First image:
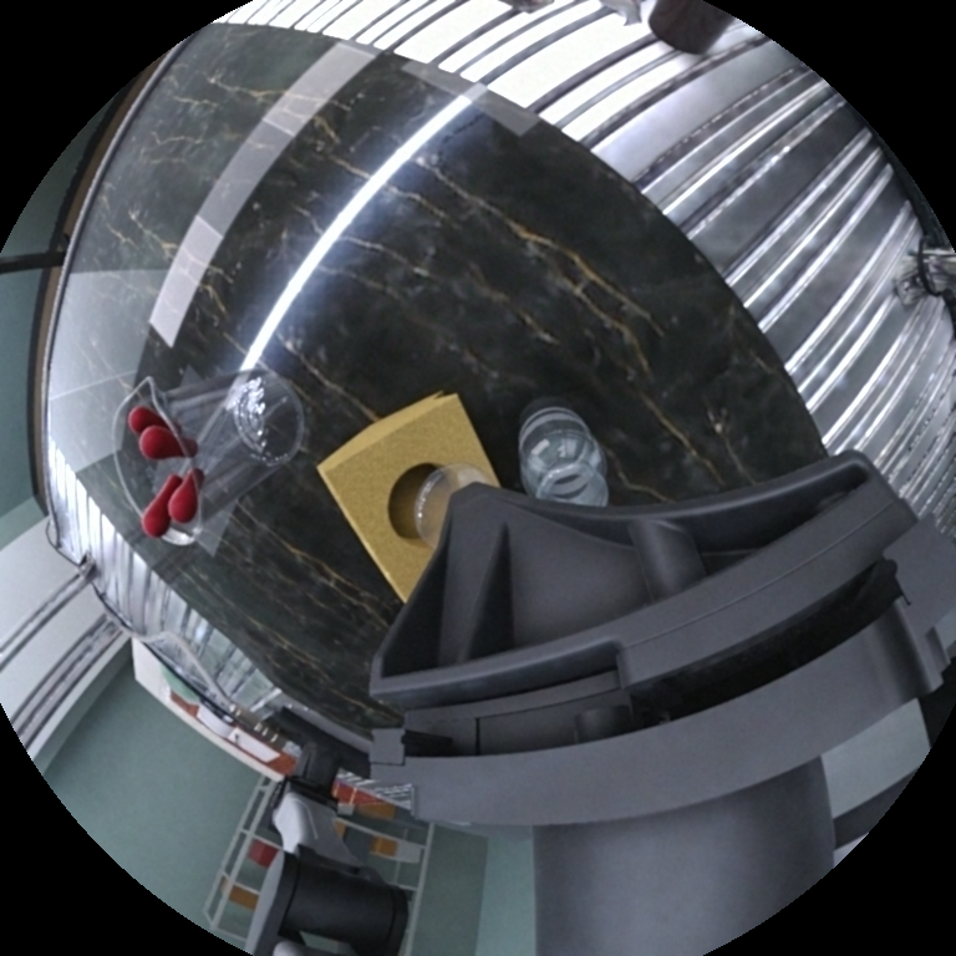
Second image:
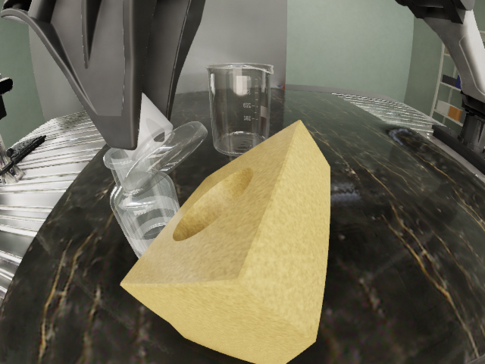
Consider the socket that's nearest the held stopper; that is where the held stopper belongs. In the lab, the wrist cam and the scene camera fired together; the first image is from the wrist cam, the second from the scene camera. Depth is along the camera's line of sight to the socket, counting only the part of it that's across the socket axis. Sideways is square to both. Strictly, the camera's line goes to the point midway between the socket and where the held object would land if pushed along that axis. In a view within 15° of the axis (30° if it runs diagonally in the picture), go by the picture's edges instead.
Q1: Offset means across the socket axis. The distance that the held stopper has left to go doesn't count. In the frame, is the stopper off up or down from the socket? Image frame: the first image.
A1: up
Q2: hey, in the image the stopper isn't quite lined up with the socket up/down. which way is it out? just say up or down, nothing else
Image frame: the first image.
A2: up
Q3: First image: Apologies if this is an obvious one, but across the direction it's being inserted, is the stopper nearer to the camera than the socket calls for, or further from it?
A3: further
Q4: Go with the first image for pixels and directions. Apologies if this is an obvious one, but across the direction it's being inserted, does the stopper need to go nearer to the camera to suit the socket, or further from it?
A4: nearer
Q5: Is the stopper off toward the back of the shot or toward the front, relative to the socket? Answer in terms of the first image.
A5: Toward the back
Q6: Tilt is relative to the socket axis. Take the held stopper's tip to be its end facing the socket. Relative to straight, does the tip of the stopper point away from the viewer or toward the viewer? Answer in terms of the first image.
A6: toward
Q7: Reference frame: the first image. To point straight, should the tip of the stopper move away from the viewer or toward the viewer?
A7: away
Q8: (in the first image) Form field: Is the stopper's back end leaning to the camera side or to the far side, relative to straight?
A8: The back end leans 6° to the far side.
